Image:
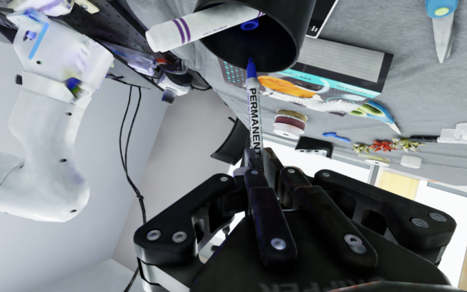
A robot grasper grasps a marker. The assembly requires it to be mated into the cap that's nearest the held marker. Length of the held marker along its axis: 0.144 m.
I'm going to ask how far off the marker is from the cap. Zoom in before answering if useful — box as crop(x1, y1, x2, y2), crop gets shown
crop(190, 0, 300, 110)
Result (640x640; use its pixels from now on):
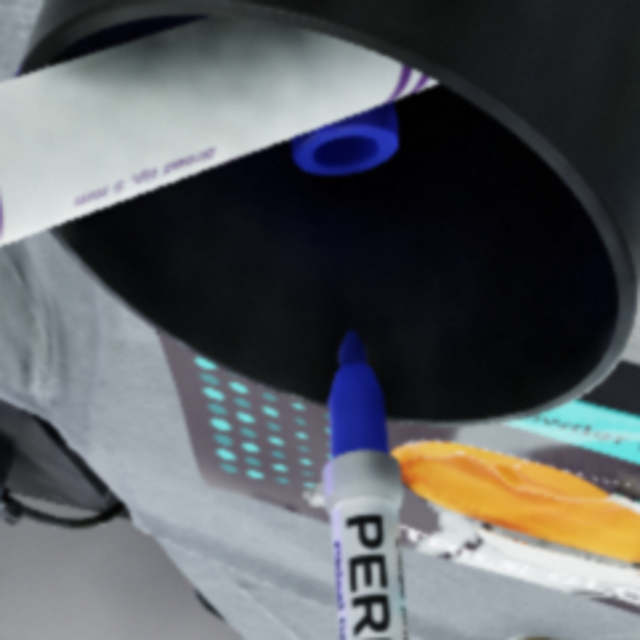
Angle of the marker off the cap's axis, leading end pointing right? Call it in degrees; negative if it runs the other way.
1
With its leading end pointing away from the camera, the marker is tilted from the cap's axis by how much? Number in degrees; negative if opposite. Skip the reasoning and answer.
18
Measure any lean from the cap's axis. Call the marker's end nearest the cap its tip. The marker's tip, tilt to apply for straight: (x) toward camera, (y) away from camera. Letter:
x
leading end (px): (351, 333)
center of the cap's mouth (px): (345, 152)
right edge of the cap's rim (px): (377, 147)
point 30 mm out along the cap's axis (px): (363, 357)
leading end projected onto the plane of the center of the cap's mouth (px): (335, 154)
